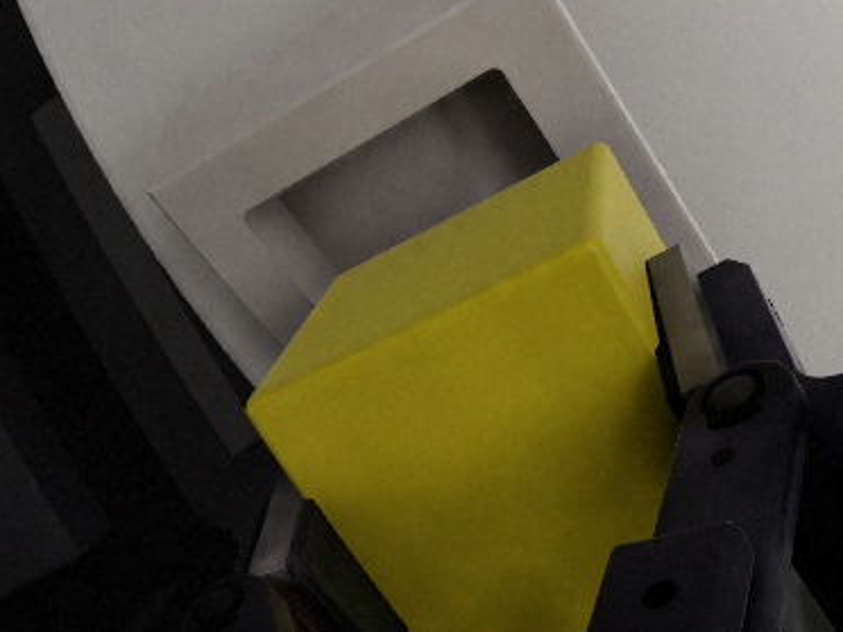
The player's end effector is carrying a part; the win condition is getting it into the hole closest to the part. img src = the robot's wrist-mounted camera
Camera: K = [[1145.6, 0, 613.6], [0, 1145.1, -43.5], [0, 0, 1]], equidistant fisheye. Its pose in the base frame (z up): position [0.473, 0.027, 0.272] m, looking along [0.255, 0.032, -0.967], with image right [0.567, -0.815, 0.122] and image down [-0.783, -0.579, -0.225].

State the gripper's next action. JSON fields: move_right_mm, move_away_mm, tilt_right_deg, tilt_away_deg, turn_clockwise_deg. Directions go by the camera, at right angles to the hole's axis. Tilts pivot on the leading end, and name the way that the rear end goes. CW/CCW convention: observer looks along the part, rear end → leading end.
{"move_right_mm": -12.0, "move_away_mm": -6.9, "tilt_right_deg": 10, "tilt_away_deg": 18, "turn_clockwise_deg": -1}
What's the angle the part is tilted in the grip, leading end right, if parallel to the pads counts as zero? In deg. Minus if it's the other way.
0
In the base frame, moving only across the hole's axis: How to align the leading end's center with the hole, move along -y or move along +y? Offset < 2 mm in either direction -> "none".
+y
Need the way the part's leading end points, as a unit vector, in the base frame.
[0.30, 0.07, -0.95]
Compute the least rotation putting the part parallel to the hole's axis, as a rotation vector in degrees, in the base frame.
[19, -5, 6]
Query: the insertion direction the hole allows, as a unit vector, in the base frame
[0.36, 0.40, -0.84]
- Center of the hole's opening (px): (445, 250)
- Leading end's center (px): (542, 341)
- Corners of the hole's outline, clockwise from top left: (238, 215), (497, 64), (639, 277), (404, 406)
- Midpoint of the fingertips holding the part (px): (522, 376)
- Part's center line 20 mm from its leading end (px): (535, 394)
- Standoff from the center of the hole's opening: 21.4 mm
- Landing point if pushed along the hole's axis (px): (521, 267)
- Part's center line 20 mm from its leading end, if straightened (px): (567, 423)
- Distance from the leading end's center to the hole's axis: 13.9 mm
